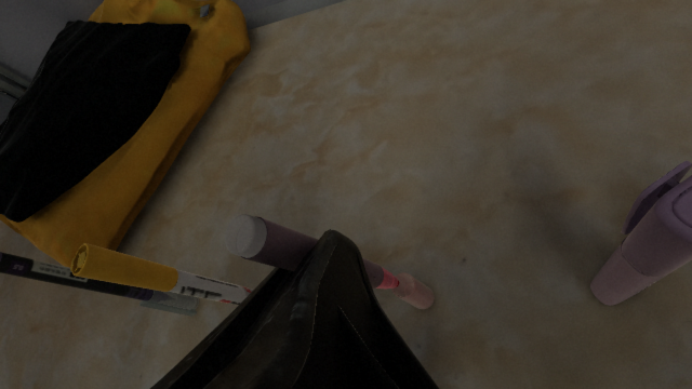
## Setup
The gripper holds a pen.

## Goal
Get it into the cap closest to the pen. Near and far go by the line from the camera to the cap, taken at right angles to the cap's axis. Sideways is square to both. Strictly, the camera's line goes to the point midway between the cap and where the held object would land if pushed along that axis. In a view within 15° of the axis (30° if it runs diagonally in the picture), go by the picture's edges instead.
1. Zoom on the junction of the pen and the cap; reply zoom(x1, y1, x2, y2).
zoom(330, 210, 440, 320)
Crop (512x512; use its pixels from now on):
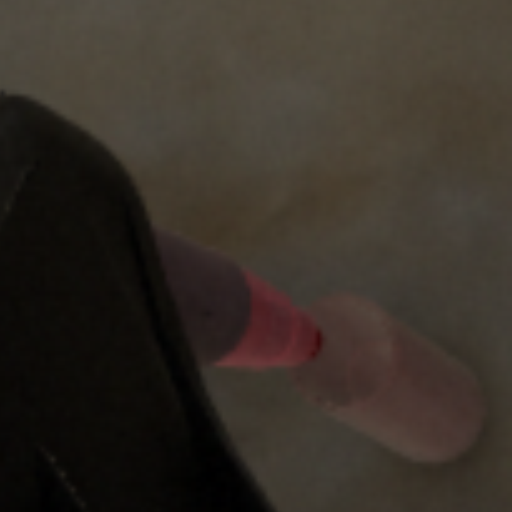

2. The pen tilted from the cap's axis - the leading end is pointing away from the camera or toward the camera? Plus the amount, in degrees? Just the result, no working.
toward, 4°

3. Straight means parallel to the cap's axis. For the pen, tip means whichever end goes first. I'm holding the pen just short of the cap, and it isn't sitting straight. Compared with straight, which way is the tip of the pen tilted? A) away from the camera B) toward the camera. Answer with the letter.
B

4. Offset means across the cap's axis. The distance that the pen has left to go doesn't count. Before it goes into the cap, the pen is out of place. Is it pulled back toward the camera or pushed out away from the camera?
Pushed out

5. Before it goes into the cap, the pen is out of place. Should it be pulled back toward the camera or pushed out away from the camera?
Pulled back

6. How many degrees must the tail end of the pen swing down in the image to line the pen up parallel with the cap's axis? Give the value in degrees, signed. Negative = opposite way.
-6
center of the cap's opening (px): (340, 352)
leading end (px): (312, 343)
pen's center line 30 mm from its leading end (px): (179, 302)
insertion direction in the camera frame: [0.41, 0.37, 0.83]
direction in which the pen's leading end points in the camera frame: [0.51, 0.32, 0.80]
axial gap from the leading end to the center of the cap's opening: 3.7 mm
